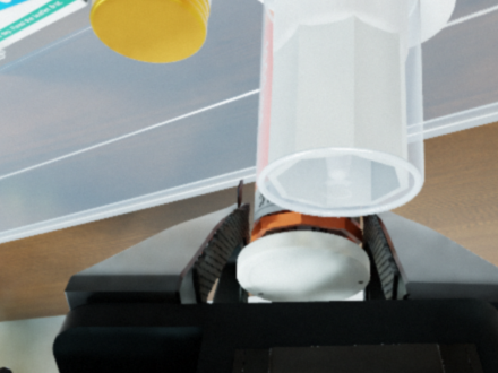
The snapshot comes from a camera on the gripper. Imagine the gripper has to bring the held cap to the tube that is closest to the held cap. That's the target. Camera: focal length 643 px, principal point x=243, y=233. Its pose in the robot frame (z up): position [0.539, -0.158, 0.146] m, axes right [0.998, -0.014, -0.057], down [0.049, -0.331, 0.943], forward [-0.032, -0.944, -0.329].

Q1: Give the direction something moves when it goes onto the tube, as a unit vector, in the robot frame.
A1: [0.00, 0.00, -1.00]
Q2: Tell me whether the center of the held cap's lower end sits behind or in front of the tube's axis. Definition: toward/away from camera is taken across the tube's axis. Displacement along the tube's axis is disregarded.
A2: Behind
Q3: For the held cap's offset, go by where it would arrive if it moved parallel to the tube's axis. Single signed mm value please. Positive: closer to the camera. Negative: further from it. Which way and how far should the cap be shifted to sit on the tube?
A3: 2.2
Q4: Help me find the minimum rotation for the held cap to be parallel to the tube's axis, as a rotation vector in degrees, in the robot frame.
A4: [10, 0, 0]
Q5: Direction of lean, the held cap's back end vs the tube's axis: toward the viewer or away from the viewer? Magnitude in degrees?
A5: Toward, 10°
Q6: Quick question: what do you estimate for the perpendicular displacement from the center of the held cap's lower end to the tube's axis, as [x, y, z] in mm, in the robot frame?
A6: [0.5, 2.3, 0.0]
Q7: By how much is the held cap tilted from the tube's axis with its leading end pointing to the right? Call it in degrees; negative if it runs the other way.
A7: -1
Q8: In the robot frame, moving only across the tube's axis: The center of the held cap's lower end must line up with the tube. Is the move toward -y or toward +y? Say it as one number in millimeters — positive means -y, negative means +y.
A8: -2.3
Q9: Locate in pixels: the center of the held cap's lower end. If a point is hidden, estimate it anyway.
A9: x=302, y=262
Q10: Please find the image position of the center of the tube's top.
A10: x=305, y=242
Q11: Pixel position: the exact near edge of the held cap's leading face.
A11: x=303, y=229
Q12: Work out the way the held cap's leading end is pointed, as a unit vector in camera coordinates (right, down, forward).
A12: [0.05, -0.87, 0.49]
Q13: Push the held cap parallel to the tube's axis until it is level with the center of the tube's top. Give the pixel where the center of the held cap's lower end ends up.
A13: x=303, y=245
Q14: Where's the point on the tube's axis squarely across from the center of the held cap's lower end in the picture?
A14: x=305, y=260
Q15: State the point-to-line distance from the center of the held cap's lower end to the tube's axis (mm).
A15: 2.3 mm
